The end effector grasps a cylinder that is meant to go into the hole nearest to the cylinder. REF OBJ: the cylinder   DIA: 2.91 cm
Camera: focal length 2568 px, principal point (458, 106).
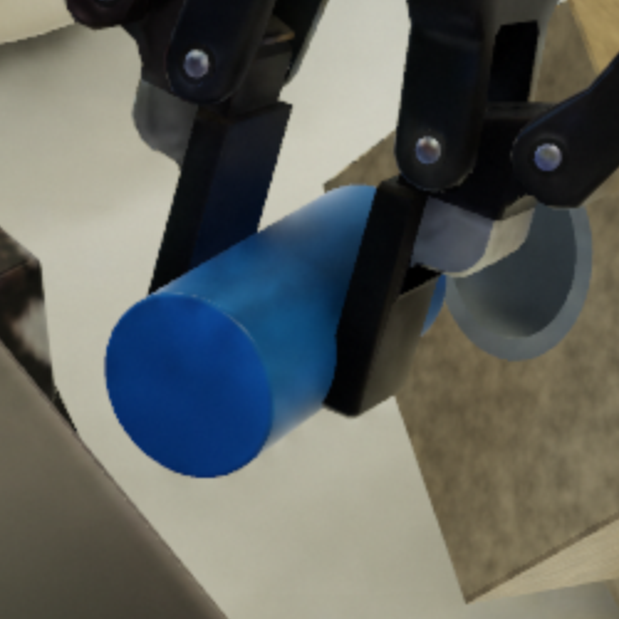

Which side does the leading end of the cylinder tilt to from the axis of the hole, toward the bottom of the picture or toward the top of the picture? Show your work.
Leading end at (370, 266)
50 mm back along its center line: (221, 366)
If it were straight, that would be at (130, 277)
The difference has a component of 91.3 px toward the bottom of the picture
At about 6.59 px/mm, that's 91.3 / 6.59 = 13.9 mm
Its rear end leans asin(13.9 / 50) = 16° that way, so its leading end points toward the top of the picture
Answer: Up

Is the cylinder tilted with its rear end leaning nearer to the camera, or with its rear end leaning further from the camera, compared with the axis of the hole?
Nearer

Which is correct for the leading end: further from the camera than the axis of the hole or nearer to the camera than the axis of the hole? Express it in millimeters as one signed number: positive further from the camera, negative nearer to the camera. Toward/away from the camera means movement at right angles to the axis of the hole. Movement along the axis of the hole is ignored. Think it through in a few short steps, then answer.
Leading end at (370, 266), hole at (511, 249)
Gap along the axis ≈ 33.2 mm
Pushed straight in, it lands at (508, 260)
Its miss has a component of 3.0 px further from the camera
Scale that way ≈ 4.05 px/mm
Offset = 3.0 / 4.05 = 0.7 mm
Answer: 0.7
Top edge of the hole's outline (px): (507, 160)
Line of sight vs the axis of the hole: 44°
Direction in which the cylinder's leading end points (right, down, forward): [0.42, -0.24, 0.88]
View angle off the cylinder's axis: 32°
